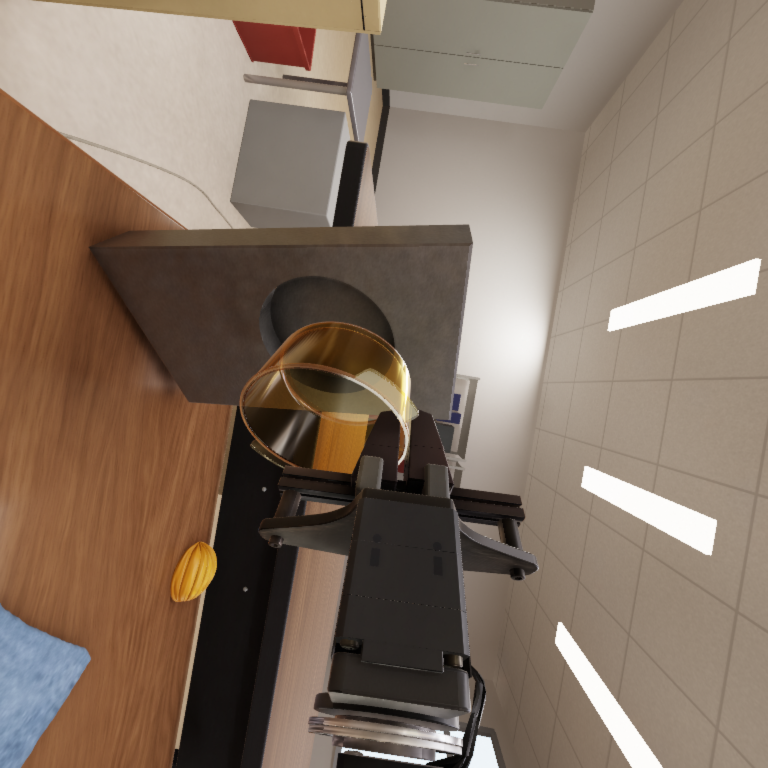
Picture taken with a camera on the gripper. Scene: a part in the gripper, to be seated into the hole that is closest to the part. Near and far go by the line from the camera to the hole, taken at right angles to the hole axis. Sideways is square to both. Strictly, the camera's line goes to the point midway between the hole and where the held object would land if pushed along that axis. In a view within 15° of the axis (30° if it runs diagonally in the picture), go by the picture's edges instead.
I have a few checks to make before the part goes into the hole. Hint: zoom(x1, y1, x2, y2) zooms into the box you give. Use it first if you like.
zoom(190, 140, 550, 500)
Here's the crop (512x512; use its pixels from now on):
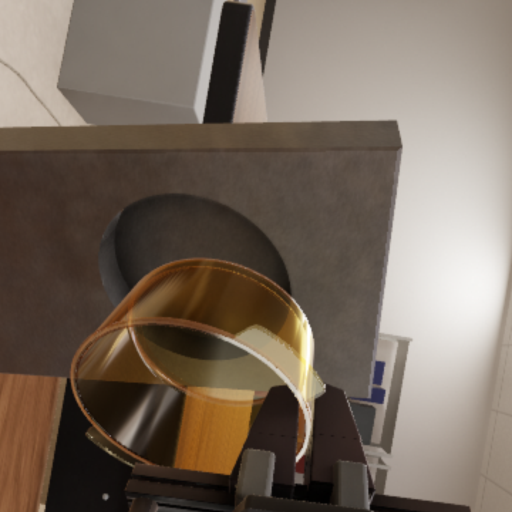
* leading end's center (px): (220, 339)
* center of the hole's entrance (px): (194, 288)
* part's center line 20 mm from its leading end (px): (206, 374)
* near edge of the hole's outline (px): (226, 205)
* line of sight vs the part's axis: 44.6°
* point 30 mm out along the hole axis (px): (173, 331)
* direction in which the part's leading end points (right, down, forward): [0.17, -0.66, 0.73]
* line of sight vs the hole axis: 38.6°
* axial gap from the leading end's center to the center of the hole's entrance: 0.0236 m
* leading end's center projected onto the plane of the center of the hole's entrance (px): (232, 306)
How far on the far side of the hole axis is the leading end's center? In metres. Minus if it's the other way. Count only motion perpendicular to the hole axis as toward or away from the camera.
+0.0004
